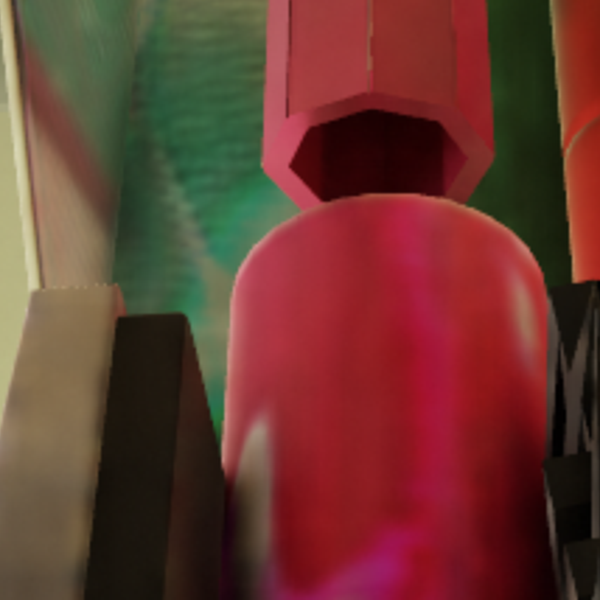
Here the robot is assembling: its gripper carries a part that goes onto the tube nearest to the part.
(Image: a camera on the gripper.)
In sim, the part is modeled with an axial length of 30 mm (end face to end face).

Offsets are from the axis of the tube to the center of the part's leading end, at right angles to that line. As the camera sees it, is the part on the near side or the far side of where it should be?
the far side
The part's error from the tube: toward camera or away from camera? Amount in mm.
Away from camera, 2.1 mm.
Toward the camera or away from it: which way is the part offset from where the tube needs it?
Away
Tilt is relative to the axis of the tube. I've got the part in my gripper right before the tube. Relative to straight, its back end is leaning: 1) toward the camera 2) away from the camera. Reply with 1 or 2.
1
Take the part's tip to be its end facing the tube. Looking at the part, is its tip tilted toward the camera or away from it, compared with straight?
away
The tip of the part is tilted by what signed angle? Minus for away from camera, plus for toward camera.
-12°
